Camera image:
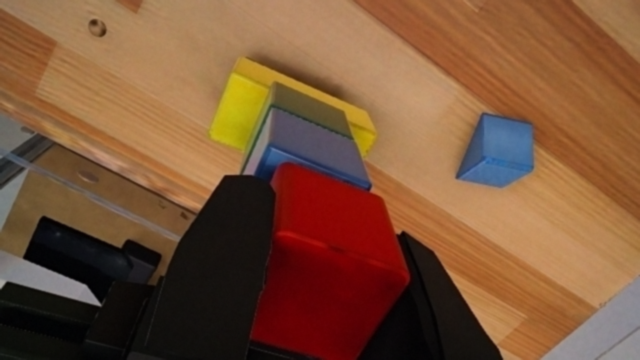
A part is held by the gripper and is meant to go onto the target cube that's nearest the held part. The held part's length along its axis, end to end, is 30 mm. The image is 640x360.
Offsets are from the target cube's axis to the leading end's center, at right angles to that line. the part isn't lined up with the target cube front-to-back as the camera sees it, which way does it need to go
forward, toward the camera
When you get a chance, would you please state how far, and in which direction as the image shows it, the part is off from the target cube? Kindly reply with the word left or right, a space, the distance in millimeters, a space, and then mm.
right 3 mm
